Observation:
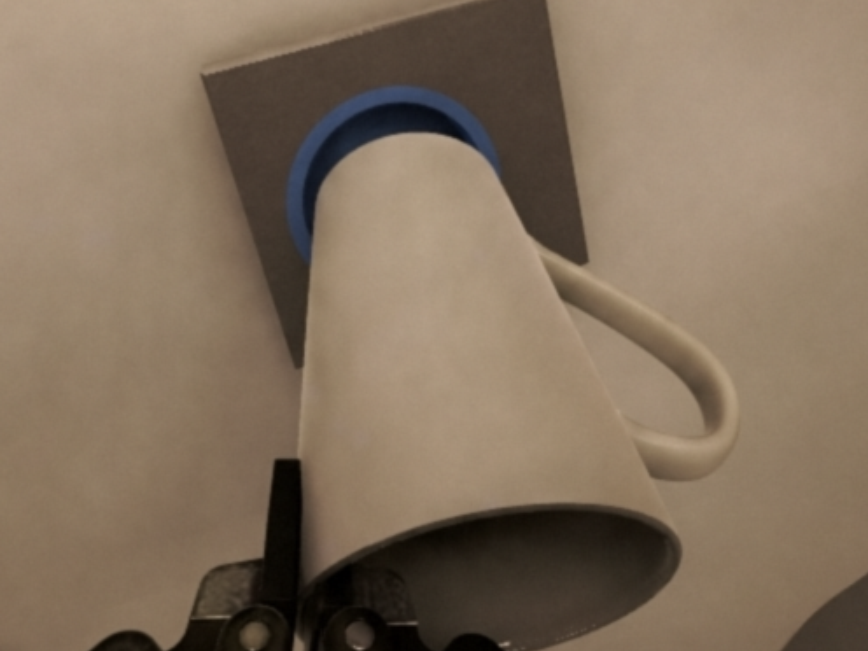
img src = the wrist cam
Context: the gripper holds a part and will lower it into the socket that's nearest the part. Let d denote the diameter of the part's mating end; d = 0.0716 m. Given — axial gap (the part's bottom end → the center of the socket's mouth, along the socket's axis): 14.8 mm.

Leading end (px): (408, 208)
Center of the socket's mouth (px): (398, 197)
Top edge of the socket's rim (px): (398, 102)
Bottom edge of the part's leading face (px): (403, 272)
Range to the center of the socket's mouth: 25.3 cm
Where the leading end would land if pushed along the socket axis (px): (398, 197)
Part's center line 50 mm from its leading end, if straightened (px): (455, 256)

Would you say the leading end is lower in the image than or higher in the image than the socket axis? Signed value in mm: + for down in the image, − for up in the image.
0.0

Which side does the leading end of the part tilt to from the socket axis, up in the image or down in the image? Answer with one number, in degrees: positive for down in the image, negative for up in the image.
-24

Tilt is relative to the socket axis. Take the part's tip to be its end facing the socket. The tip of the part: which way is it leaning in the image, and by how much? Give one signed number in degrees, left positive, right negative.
-7°
